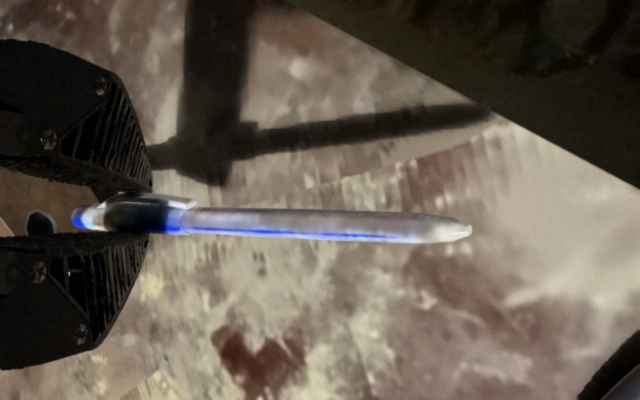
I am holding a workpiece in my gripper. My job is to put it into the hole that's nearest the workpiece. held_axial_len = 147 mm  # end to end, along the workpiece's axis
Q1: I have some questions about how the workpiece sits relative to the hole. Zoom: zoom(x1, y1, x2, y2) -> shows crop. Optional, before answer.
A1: zoom(20, 140, 180, 300)
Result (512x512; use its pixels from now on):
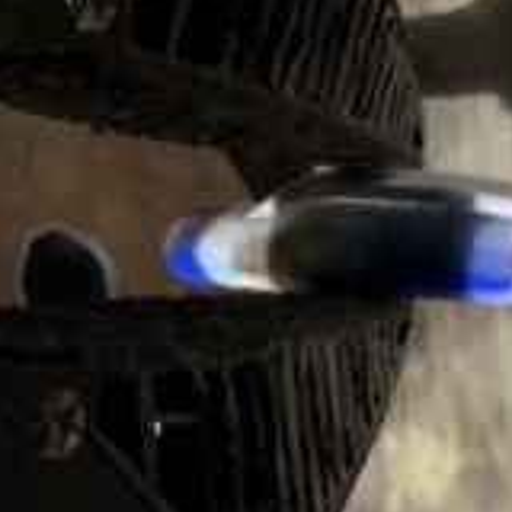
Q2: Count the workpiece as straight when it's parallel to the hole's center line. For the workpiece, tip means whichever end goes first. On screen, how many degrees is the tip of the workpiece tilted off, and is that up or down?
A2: 13°, up
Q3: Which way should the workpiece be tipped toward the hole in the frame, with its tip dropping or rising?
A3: dropping
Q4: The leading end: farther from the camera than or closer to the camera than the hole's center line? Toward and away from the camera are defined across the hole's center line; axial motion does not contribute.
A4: Farther
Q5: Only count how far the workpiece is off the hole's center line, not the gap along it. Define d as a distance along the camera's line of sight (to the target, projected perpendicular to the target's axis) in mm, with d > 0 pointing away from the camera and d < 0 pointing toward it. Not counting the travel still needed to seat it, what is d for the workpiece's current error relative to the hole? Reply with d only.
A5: 2.6
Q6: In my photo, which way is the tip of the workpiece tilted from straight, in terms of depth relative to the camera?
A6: Away from the camera
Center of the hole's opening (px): (67, 279)
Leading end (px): (193, 242)
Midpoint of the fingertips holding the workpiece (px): (377, 233)
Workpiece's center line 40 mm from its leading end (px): (418, 252)
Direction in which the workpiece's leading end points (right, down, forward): [-0.79, -0.01, 0.61]
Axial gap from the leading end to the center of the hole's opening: 19.0 mm
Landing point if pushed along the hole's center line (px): (91, 281)
